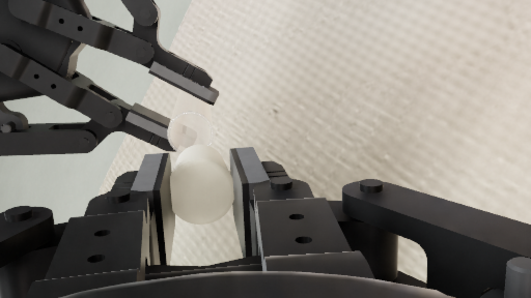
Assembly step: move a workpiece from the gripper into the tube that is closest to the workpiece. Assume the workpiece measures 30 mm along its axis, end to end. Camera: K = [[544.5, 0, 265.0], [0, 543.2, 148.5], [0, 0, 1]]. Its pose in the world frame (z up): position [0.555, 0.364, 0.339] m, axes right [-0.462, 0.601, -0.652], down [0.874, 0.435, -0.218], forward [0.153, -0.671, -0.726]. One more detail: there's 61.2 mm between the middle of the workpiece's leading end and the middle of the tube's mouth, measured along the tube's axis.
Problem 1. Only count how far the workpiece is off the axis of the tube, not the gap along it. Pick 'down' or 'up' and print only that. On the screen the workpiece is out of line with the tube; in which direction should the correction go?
down

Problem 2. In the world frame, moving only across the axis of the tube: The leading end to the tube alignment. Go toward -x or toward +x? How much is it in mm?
+x, 3 mm

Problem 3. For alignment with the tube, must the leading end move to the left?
Yes

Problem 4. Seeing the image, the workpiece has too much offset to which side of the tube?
The right

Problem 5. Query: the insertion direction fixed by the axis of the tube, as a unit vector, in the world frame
[0.00, -0.82, -0.58]

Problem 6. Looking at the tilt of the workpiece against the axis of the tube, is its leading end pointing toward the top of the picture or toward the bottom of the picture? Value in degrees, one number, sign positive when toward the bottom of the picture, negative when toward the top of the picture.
1

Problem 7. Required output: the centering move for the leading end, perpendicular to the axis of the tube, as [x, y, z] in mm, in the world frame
[3.1, -2.0, 2.8]

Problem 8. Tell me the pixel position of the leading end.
(200, 167)

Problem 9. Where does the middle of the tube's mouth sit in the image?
(190, 134)

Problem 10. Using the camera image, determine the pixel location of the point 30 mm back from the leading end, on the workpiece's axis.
(201, 193)

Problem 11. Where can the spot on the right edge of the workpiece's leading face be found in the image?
(224, 166)

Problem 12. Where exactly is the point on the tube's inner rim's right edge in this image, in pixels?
(210, 133)

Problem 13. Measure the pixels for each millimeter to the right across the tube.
2.3

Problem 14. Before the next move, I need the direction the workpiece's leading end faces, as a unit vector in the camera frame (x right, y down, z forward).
[-0.12, -0.21, 0.97]

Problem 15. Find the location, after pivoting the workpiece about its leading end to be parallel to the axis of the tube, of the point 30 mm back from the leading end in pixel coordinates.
(199, 195)

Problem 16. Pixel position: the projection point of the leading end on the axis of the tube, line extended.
(186, 171)
